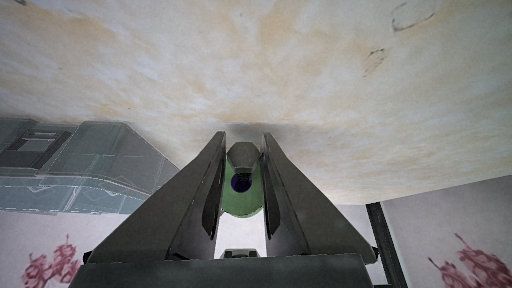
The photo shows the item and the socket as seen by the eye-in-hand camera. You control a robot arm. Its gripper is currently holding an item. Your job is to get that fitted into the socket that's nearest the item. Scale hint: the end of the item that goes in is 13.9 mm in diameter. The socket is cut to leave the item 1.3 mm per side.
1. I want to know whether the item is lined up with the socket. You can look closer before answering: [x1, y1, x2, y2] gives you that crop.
[190, 120, 290, 220]
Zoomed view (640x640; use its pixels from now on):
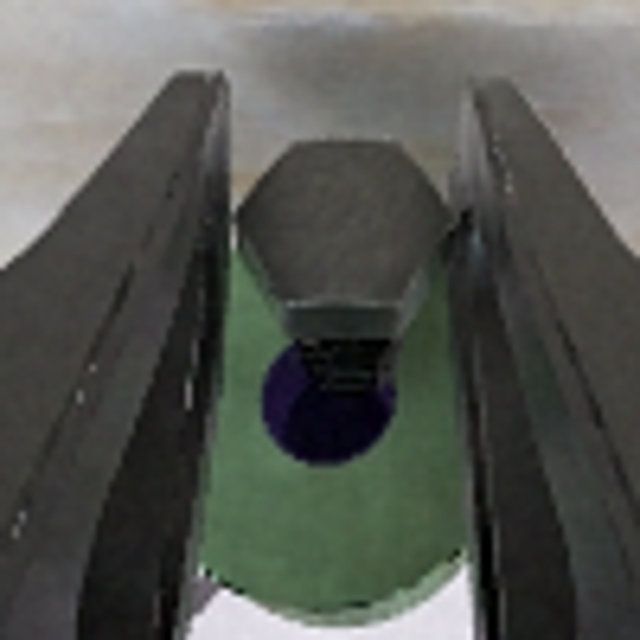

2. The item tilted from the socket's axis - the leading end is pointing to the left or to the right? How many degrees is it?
left, 3 degrees

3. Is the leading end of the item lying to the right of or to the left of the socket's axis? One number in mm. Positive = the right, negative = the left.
4.4

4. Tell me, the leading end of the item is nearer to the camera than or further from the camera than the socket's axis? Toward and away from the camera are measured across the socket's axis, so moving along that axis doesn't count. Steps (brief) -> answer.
Leading end at (352, 352), socket at (328, 396)
Gap along the axis ≈ 1.4 mm
Pushed straight in, it lands at (353, 356)
Its miss has a component of 33.6 px further from the camera
Scale that way ≈ 7.28 px/mm
Offset = 33.6 / 7.28 = 4.6 mm
Answer: further

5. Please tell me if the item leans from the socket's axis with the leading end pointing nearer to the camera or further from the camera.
nearer

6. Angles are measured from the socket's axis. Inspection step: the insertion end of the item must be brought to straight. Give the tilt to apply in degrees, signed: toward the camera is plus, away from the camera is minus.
-8°
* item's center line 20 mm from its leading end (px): (349, 278)
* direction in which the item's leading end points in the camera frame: [-0.04, 0.60, 0.80]
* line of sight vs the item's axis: 26 degrees
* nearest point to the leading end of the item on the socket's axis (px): (327, 393)
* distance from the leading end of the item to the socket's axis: 6.4 mm
